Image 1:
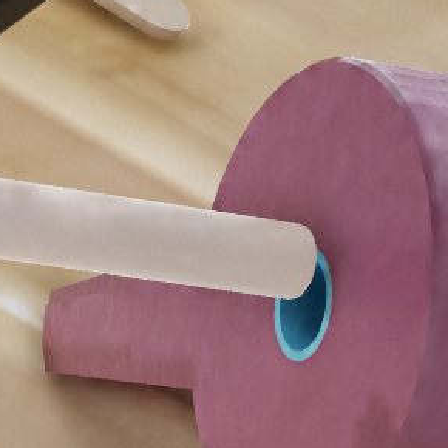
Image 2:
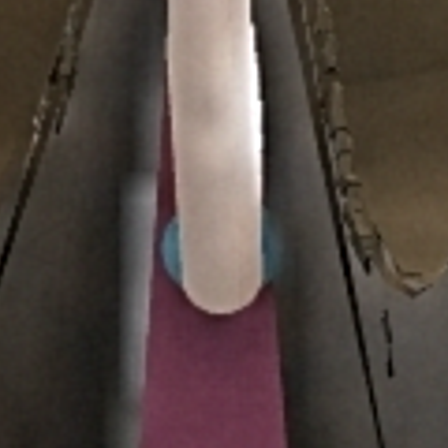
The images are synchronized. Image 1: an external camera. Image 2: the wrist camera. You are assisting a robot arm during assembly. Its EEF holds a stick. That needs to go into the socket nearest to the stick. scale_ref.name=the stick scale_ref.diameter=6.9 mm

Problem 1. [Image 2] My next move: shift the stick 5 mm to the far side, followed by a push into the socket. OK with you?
Yes. It's already straight, so go ahead.
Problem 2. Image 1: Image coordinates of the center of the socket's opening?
(302, 303)
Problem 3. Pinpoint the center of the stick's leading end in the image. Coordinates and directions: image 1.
(298, 262)
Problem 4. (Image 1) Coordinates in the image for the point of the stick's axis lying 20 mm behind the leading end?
(107, 234)
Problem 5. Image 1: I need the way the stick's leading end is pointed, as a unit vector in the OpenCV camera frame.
[0.89, 0.11, 0.44]
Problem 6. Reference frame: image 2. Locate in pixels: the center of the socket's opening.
(223, 245)
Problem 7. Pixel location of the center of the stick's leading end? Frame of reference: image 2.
(222, 278)
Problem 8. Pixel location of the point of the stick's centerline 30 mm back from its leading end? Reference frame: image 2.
(212, 69)
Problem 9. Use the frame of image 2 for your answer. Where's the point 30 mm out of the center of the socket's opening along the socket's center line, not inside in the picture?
(218, 29)
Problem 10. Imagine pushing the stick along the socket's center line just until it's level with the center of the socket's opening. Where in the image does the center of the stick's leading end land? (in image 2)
(222, 297)
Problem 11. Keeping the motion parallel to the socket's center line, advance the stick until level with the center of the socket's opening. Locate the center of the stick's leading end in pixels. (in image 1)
(325, 265)
